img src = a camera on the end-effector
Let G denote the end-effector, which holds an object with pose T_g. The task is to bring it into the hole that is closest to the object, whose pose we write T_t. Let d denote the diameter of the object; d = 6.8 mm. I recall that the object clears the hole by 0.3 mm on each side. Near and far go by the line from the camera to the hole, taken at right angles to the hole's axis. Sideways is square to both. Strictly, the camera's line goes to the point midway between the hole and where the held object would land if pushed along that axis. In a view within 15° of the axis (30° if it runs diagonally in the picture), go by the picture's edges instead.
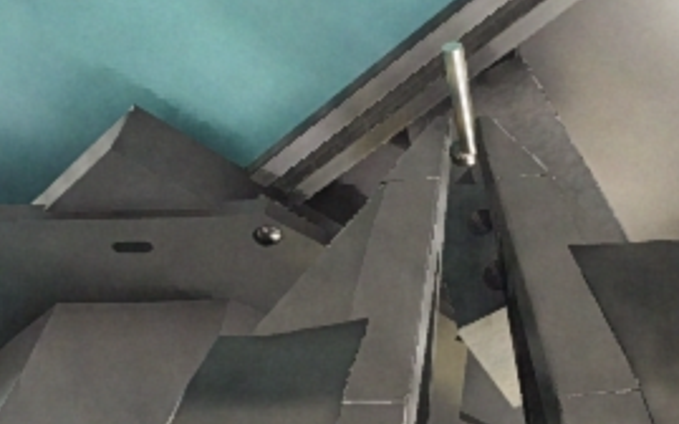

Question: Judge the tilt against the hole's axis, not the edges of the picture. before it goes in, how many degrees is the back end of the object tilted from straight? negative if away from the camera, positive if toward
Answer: -3°
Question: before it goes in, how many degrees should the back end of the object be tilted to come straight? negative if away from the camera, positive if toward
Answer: +3°
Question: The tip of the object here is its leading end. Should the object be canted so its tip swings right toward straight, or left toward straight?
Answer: Right
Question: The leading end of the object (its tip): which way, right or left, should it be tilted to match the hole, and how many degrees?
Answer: Right, 15°
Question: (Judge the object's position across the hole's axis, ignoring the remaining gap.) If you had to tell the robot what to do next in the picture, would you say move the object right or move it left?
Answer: I'd say move it left.
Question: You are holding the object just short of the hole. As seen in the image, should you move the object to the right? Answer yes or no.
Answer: No
